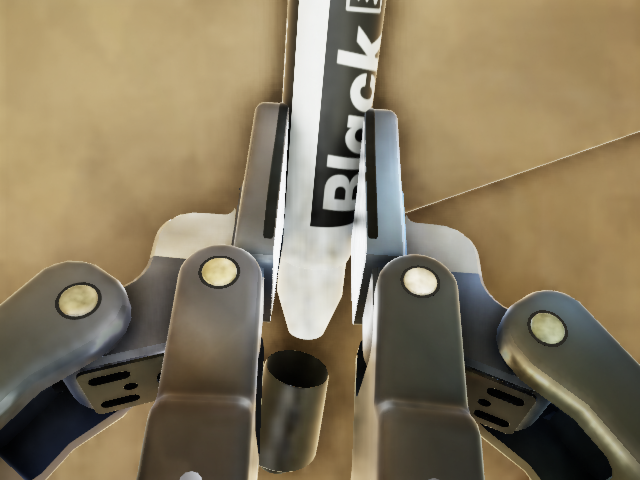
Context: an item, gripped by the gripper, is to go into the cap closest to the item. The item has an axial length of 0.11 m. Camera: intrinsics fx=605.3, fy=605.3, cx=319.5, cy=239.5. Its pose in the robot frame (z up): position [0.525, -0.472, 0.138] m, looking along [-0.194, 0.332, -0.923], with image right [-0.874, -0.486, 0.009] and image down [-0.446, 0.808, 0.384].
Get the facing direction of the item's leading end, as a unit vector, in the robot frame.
[-0.41, 0.91, 0.00]

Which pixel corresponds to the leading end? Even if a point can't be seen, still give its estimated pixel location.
[306, 330]

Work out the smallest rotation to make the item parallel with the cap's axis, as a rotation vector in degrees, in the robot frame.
[0, 0, -8]

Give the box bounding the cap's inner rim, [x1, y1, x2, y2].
[266, 351, 327, 388]

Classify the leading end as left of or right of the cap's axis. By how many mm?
Left, 0.1 mm

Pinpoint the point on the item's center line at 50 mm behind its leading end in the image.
[326, 109]

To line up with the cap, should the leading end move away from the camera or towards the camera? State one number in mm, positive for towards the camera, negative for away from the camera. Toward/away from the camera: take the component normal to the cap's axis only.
-0.4

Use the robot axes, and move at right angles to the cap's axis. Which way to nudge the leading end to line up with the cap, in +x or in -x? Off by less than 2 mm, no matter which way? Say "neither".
neither

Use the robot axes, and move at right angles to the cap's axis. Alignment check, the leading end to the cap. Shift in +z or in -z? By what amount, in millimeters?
-z, 0.4 mm

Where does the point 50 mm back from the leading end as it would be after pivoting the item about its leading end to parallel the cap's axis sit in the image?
[359, 114]

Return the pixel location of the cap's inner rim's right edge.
[327, 376]

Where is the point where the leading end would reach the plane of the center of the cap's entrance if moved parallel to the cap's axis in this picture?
[296, 369]

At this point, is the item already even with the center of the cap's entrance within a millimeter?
No

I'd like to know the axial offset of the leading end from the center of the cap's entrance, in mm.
10.9 mm

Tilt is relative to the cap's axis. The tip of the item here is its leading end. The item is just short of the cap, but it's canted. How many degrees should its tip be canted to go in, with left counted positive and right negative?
+7°

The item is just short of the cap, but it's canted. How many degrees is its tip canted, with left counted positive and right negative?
-7°

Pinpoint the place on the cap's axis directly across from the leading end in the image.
[306, 329]

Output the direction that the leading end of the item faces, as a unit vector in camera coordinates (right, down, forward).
[-0.09, 0.92, 0.38]

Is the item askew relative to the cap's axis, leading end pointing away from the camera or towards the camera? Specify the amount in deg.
Away, 1°

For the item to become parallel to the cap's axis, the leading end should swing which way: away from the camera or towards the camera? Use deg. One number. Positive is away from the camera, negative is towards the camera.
-1

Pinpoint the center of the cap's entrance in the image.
[297, 369]

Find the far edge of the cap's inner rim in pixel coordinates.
[301, 352]
